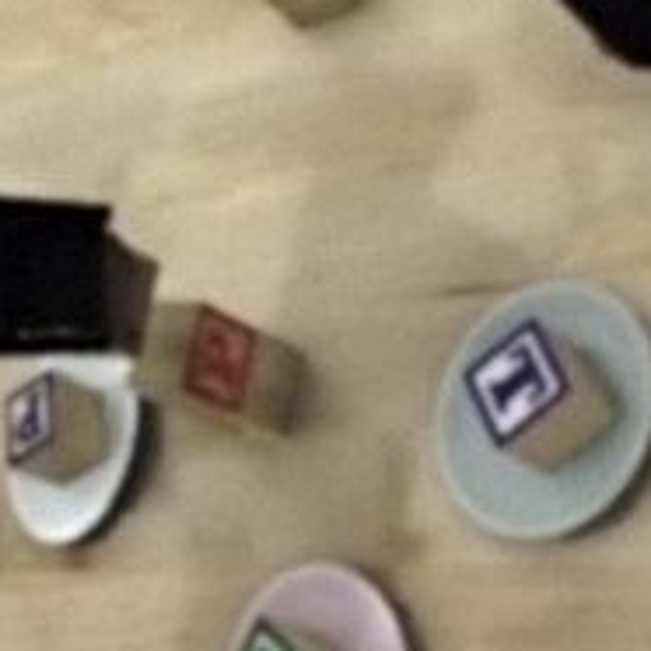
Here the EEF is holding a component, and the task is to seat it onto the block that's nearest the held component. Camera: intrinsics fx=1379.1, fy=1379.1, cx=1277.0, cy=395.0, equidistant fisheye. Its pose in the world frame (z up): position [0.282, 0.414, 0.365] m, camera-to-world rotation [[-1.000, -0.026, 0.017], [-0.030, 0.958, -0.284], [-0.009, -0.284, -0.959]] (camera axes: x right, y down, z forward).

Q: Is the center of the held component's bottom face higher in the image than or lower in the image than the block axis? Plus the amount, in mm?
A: Higher, 3.0 mm
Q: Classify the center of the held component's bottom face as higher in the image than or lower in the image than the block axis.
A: Higher
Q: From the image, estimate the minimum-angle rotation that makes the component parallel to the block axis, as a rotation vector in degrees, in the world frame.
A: [2, 1, 0]
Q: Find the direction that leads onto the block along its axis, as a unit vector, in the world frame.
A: [0.00, 0.00, -1.00]
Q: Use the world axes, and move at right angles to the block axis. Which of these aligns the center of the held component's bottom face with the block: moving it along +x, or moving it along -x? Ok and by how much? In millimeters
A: -x, 2.2 mm
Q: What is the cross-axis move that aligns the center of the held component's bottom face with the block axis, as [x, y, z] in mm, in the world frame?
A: [-2.2, 3.7, 0.0]
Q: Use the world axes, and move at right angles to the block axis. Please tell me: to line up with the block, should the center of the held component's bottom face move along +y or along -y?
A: +y
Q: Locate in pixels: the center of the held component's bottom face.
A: [121, 311]
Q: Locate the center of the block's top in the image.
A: [162, 343]
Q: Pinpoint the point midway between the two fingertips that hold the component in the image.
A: [98, 290]
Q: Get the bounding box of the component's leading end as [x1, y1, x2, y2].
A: [82, 263, 162, 361]
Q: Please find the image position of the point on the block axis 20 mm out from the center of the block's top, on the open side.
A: [121, 322]
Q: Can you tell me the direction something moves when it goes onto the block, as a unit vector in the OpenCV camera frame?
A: [0.01, 0.28, 0.96]
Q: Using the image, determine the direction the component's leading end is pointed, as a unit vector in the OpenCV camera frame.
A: [-0.01, 0.26, 0.97]
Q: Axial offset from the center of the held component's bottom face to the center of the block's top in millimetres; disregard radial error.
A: 19.1 mm
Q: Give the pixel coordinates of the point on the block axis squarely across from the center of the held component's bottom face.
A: [123, 323]
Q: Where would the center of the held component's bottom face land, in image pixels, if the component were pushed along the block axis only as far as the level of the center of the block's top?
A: [160, 332]
